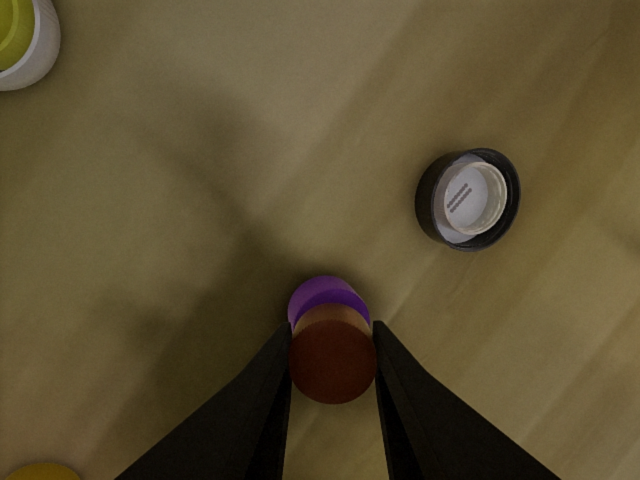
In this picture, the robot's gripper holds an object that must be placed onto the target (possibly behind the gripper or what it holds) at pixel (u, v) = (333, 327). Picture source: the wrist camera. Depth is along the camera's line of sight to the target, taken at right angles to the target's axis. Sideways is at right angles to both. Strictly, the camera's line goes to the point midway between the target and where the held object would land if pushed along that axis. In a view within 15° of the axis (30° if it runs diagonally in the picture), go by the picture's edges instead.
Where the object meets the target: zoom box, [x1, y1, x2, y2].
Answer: [290, 240, 450, 400]
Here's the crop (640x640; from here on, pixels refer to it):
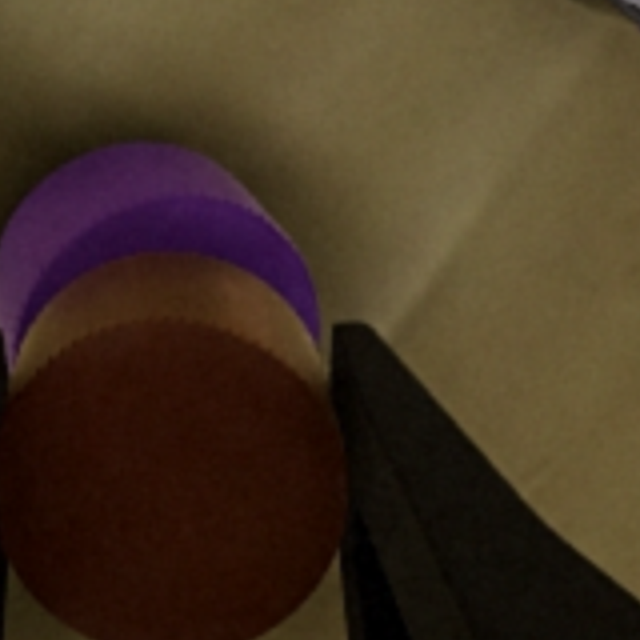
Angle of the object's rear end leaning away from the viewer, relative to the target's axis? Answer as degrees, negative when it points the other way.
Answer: -11
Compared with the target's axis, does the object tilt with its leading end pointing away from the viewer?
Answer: yes
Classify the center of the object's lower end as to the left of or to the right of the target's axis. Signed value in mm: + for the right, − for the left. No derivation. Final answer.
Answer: -2.7
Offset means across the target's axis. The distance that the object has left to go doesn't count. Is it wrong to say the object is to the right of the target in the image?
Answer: Yes
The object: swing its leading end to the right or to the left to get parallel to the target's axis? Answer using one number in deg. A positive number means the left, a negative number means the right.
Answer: 12
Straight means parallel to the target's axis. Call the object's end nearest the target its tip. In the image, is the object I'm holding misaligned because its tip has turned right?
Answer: Yes
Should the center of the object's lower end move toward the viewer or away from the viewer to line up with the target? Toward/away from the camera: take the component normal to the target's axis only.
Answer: toward
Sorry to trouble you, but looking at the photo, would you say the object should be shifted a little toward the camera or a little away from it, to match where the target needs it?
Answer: toward
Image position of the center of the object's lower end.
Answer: x=168, y=401
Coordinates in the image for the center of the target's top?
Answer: x=172, y=348
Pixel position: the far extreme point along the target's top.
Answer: x=236, y=468
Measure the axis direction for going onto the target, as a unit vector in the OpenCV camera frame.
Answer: [-0.23, -0.21, 0.95]
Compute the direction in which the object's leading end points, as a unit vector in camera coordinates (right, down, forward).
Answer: [0.04, -0.13, 0.99]
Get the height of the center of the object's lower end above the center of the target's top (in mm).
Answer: 5.7 mm
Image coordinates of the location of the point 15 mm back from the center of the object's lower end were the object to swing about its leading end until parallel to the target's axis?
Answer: x=216, y=495
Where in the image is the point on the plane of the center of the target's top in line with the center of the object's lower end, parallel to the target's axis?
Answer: x=153, y=371
